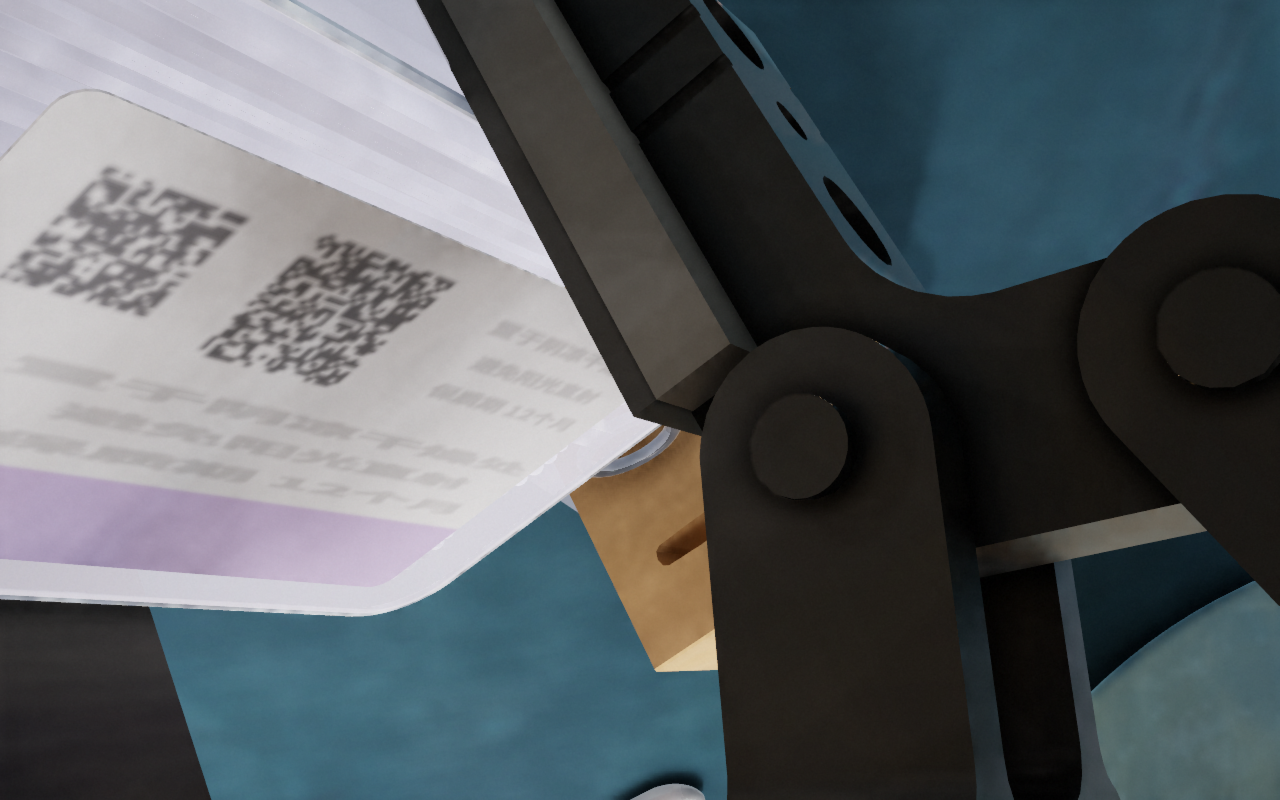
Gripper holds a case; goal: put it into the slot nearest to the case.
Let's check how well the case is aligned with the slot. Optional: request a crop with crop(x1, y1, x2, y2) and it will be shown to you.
crop(390, 300, 850, 760)
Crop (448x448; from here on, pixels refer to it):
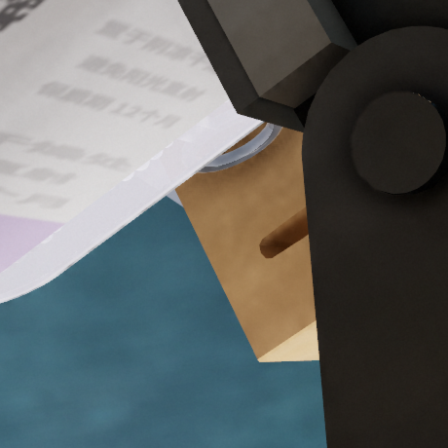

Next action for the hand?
Shift the case 8 mm down in the image and 7 mm closer to the camera. Then push it straight in.
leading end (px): [261, 146]
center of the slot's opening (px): [305, 221]
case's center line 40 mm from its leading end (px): [40, 85]
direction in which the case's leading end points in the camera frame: [0.51, 0.17, 0.84]
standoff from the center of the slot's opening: 2 mm
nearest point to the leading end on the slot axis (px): [297, 220]
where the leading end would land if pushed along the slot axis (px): [268, 147]
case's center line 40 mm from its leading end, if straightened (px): [41, 92]
